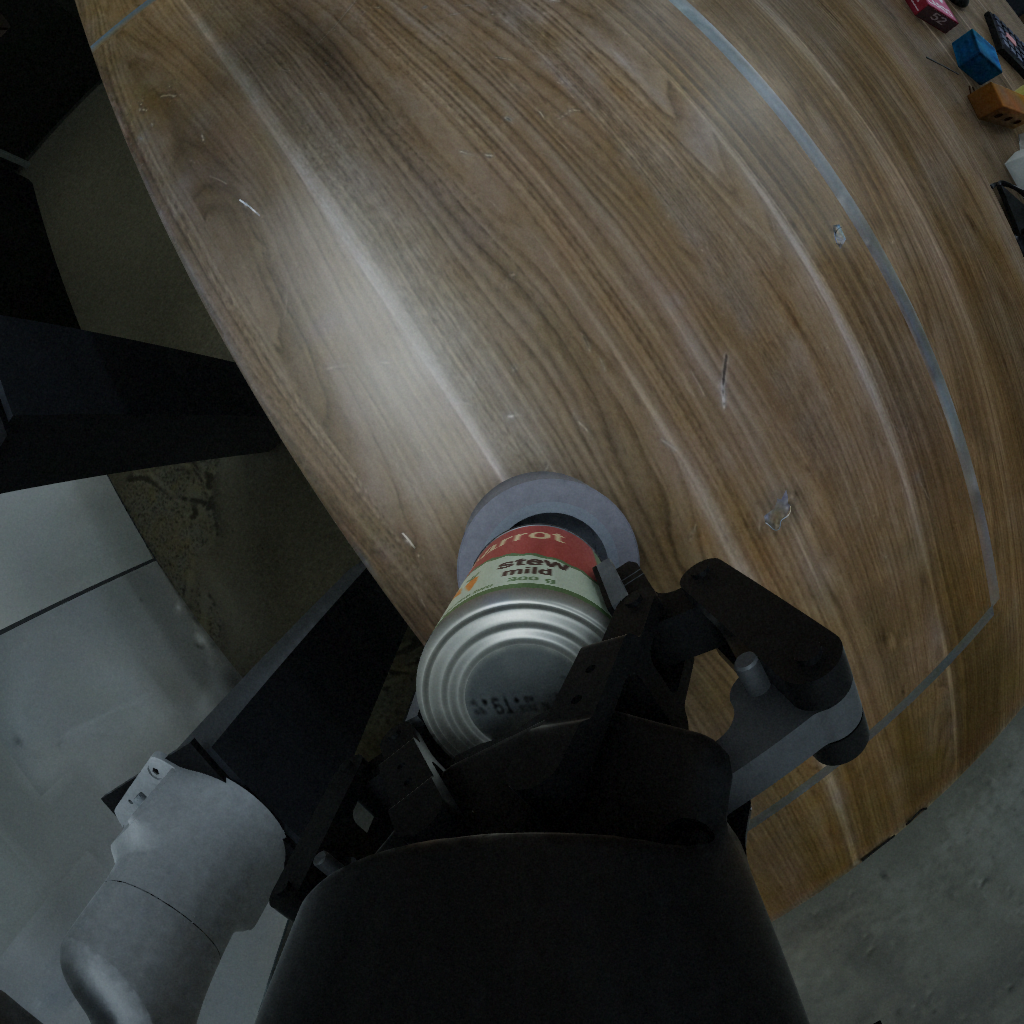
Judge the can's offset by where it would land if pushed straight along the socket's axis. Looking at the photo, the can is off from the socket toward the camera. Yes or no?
Yes
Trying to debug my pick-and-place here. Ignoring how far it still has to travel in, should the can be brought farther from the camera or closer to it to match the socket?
Farther
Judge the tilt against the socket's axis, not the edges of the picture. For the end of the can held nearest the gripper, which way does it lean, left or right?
left
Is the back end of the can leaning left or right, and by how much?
Left, 6°
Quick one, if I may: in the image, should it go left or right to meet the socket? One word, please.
right
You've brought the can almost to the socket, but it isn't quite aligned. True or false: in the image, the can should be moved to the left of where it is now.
False
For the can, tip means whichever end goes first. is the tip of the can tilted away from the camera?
yes
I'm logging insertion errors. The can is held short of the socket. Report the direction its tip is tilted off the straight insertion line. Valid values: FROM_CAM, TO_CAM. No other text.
FROM_CAM
